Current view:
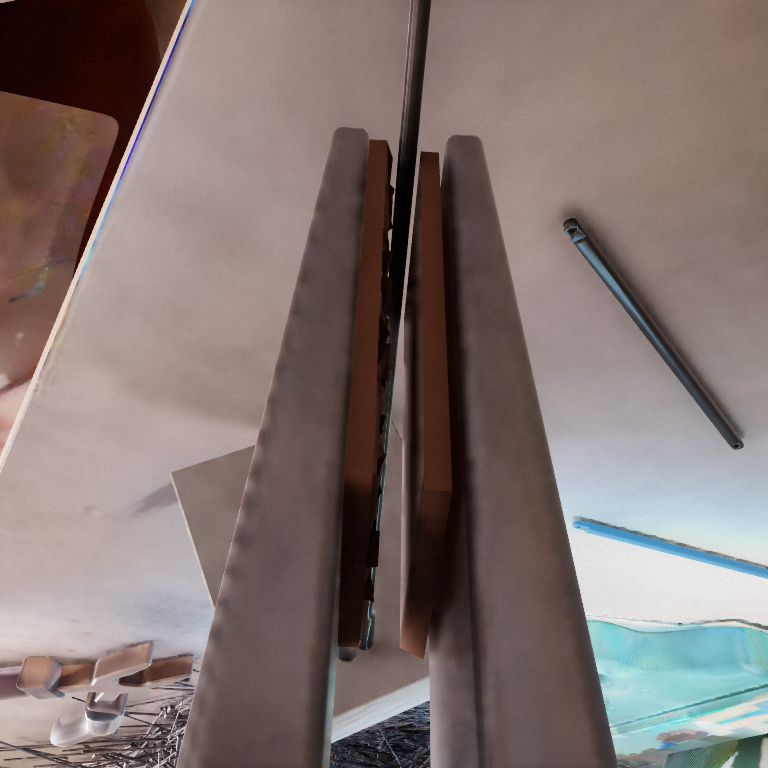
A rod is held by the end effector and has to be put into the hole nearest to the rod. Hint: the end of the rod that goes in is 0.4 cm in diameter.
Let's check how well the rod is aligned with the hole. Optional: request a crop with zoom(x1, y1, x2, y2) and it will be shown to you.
zoom(310, 600, 410, 700)
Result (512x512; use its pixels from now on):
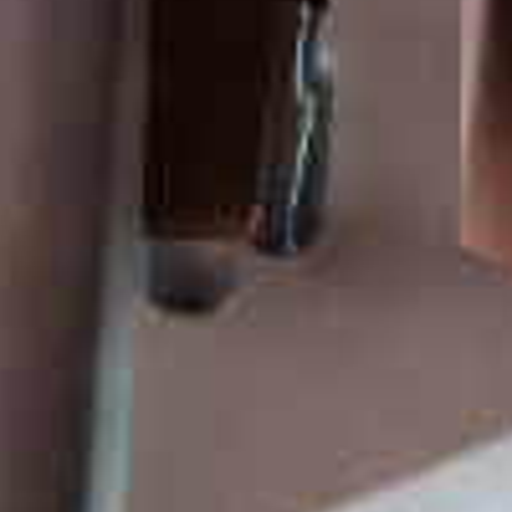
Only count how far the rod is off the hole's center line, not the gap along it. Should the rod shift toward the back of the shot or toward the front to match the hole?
Toward the front
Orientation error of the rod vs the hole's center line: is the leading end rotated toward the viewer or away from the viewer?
Toward
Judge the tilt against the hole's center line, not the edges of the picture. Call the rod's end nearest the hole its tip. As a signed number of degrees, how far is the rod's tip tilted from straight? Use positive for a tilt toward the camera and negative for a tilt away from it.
+9°
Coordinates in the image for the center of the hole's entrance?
[187, 257]
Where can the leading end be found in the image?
[276, 228]
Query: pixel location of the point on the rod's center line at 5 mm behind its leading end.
[281, 170]
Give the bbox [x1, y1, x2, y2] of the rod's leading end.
[230, 186, 321, 270]
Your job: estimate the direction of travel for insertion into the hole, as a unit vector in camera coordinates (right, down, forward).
[-0.06, 0.56, 0.82]
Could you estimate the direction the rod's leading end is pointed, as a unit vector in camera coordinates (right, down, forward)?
[-0.06, 0.69, 0.72]
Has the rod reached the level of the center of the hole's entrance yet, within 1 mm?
Yes
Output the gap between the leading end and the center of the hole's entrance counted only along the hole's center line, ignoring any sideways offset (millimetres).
0.0
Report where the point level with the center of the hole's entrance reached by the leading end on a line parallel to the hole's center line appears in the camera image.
[276, 228]
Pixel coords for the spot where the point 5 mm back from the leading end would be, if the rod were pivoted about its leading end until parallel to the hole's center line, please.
[281, 189]
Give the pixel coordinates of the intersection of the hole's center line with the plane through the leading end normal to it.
[187, 257]
